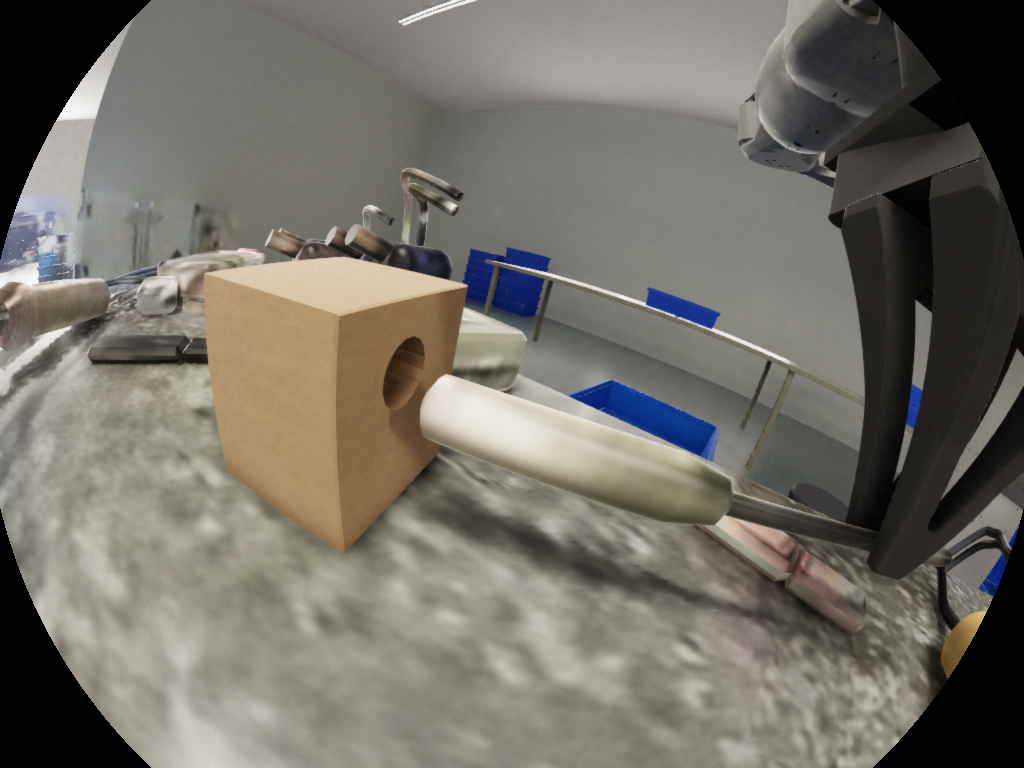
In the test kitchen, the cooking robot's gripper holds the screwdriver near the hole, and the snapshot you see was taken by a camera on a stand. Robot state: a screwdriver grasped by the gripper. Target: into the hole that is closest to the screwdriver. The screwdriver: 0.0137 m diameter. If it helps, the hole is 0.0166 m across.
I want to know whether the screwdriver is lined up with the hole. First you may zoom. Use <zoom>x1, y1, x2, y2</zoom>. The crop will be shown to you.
<zoom>280, 140, 710, 570</zoom>
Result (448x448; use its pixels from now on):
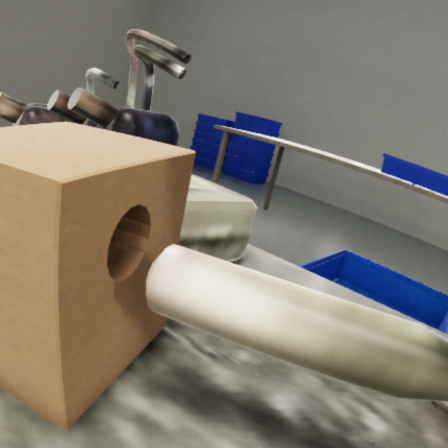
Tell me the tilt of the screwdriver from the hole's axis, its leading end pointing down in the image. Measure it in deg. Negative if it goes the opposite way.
0
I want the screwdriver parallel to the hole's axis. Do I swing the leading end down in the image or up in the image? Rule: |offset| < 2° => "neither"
neither
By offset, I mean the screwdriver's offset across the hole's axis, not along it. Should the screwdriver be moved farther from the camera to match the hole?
Yes
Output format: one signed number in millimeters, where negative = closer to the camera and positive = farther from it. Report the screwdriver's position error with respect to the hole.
-0.9
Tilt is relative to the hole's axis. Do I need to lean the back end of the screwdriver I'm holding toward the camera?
No.
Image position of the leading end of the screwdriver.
[156, 274]
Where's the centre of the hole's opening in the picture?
[130, 243]
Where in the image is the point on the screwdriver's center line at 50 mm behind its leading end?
[406, 360]
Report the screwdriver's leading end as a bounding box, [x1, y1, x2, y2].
[139, 245, 172, 304]
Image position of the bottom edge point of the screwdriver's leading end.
[146, 304]
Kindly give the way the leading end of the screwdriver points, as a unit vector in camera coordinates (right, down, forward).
[-0.92, -0.30, 0.24]
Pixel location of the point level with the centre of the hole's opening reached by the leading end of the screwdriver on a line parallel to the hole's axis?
[121, 261]
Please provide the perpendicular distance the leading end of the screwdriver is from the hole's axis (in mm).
4.1 mm
